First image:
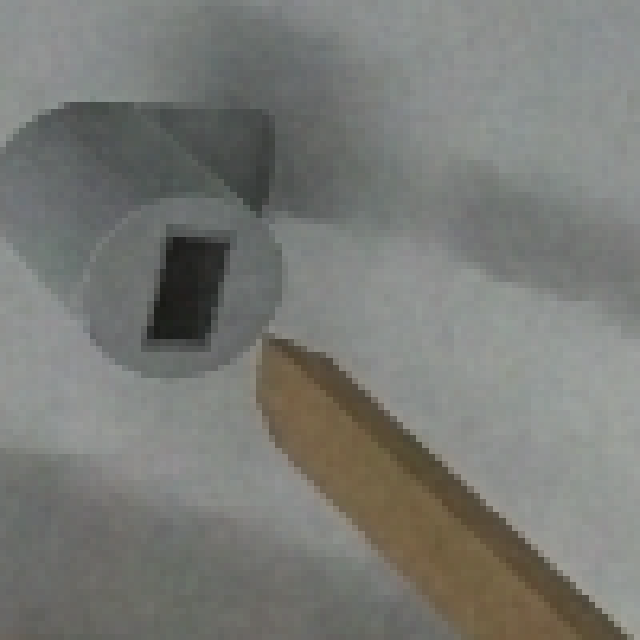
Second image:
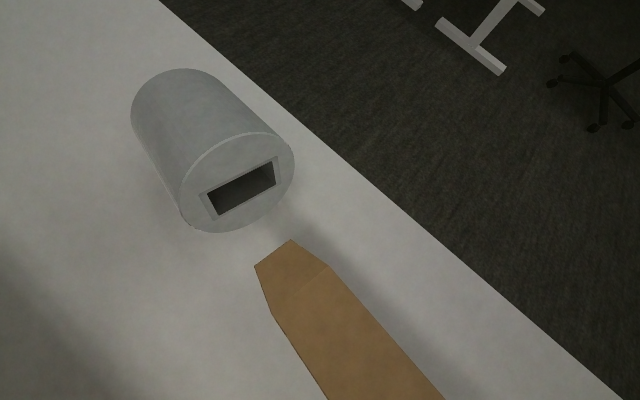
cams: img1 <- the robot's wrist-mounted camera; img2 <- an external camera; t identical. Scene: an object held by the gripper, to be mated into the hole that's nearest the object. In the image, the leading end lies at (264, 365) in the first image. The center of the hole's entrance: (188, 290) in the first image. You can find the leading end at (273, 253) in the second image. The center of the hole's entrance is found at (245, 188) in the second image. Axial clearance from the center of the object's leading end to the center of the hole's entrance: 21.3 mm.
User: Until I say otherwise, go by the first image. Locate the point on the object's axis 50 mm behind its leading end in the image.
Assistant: (406, 504)
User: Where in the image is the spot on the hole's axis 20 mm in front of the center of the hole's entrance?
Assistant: (237, 340)
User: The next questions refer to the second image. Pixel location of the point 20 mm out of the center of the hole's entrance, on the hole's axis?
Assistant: (280, 232)
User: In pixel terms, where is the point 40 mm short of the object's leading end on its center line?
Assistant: (376, 388)
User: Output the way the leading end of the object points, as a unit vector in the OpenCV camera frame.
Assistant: [-0.63, -0.63, 0.45]
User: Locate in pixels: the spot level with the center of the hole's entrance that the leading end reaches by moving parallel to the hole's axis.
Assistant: (237, 205)
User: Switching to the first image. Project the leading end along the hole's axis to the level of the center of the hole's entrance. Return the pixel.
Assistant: (212, 312)
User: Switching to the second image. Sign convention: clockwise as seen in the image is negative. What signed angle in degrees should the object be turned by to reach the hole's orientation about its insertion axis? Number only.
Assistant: -5
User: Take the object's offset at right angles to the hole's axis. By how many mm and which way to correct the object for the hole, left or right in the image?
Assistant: 5 mm right
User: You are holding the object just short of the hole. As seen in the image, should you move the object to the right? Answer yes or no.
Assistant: Yes
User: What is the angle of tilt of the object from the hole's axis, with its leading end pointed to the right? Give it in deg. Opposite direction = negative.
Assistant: 0
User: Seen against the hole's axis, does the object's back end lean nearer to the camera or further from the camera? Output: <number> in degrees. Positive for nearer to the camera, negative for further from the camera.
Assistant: -1
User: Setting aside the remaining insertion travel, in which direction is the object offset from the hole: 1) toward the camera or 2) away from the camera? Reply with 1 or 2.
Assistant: 2
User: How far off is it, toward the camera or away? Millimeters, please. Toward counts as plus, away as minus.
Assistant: -5 mm
